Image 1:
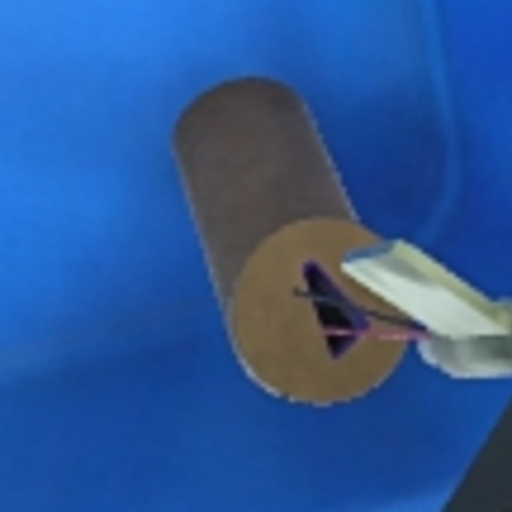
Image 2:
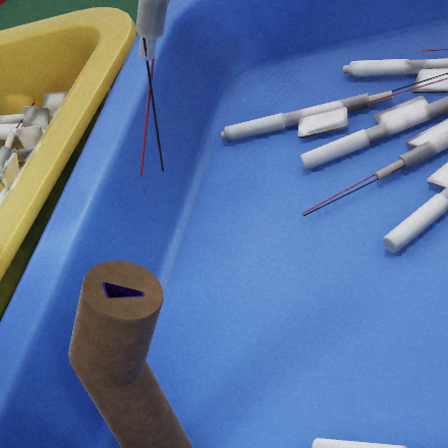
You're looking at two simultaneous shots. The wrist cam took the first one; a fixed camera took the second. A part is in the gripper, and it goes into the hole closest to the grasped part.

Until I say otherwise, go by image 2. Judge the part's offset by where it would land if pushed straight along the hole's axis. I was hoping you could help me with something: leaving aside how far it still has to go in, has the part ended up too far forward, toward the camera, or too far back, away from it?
back

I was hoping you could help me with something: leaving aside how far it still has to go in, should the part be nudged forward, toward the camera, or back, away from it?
forward

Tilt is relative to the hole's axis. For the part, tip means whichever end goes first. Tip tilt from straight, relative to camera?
12° away from the camera.

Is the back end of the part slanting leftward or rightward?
It slants leftward.

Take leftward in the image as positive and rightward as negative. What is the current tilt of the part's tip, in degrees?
-3°

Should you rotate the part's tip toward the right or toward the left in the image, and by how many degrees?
Toward the left, 3°
